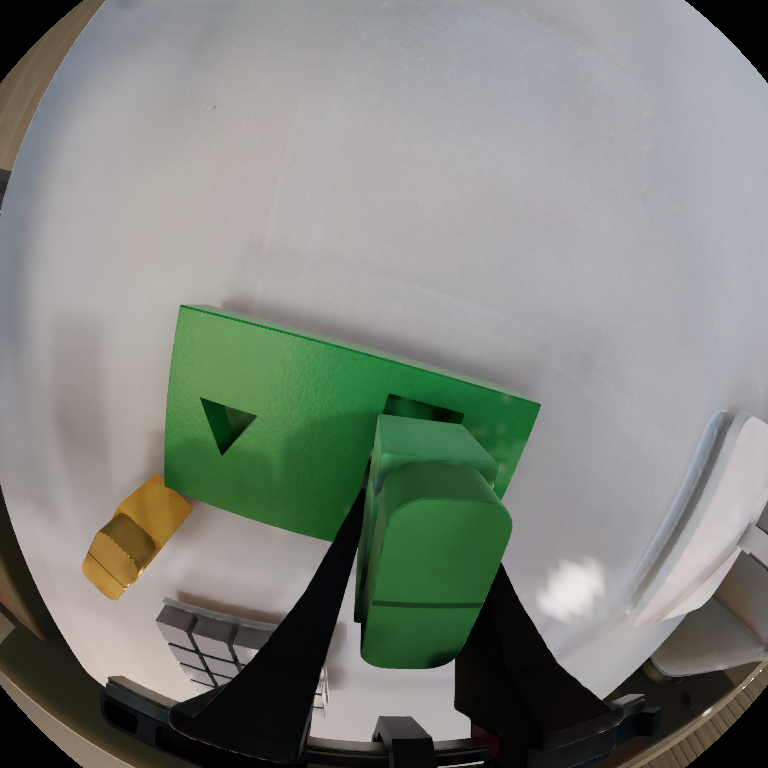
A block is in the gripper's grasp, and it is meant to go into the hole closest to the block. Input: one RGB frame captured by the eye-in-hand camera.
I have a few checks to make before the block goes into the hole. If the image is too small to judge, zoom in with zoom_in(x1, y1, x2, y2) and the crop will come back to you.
zoom_in(240, 320, 600, 680)
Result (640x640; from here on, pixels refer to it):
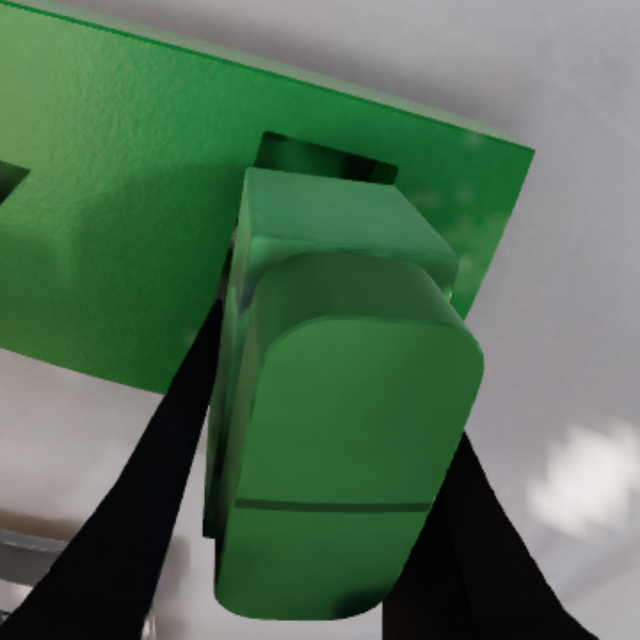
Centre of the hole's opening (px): (291, 273)
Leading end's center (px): (296, 313)
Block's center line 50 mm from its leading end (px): (329, 473)
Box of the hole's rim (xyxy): [194, 129, 399, 387]
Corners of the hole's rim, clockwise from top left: (264, 129), (399, 166), (313, 387), (194, 362)
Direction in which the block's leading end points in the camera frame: [-0.03, -0.16, 0.99]
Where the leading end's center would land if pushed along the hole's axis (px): (291, 282)

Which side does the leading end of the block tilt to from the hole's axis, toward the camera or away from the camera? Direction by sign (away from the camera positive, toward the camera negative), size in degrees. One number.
+3

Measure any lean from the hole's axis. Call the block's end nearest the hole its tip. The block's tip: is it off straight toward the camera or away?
Away, by 3°.

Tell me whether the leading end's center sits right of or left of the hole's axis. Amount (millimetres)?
0 mm

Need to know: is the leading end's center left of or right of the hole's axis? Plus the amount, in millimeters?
0 mm

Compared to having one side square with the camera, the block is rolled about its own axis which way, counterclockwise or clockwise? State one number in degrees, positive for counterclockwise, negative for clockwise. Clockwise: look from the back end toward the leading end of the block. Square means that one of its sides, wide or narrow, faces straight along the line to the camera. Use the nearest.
-20

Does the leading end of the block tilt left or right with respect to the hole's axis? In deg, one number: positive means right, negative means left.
-1

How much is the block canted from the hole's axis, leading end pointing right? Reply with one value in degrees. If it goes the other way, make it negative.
-1

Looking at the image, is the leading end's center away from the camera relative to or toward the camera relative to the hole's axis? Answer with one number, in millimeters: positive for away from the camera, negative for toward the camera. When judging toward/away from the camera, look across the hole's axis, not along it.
+2

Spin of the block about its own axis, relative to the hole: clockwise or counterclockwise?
Counterclockwise

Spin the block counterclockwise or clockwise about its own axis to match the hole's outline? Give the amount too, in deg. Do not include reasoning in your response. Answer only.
Clockwise, 7°
